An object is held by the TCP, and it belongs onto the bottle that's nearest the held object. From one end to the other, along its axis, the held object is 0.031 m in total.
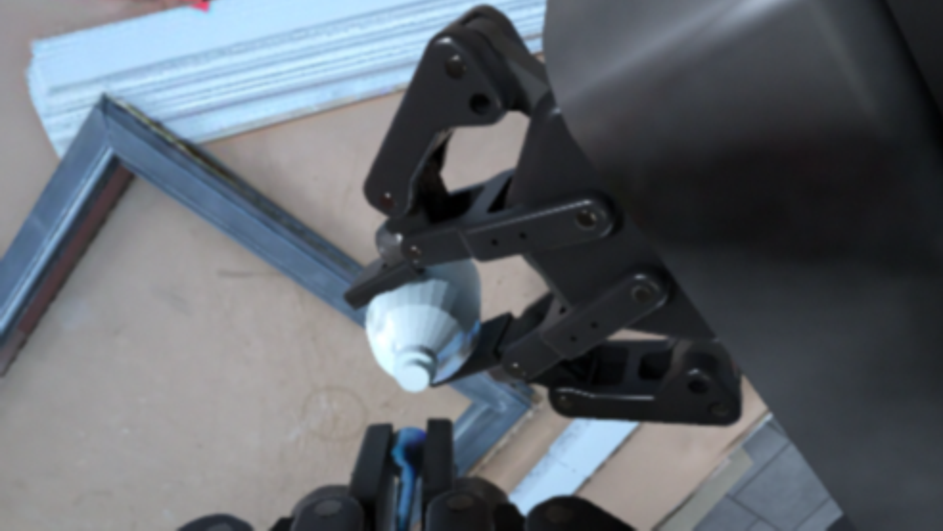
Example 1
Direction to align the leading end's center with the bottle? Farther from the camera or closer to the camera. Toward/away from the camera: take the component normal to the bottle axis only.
Closer
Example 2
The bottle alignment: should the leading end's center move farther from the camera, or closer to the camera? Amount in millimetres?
Closer, 9.0 mm
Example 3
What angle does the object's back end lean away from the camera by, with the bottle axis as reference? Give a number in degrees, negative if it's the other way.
-4
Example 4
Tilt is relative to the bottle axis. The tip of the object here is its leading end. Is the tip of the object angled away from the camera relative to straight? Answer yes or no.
yes
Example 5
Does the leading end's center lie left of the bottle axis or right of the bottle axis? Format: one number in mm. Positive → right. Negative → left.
1.6
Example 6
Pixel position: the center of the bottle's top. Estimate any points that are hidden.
(413, 378)
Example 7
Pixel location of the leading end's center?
(410, 448)
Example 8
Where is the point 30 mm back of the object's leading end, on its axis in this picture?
(400, 528)
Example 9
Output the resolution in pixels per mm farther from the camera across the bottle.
3.0
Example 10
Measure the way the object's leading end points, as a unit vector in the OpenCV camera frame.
[-0.05, -0.27, 0.96]
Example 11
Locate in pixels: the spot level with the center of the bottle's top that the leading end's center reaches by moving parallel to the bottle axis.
(415, 405)
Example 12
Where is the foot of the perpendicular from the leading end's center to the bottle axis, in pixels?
(408, 419)
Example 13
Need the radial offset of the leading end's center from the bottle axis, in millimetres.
9.1 mm
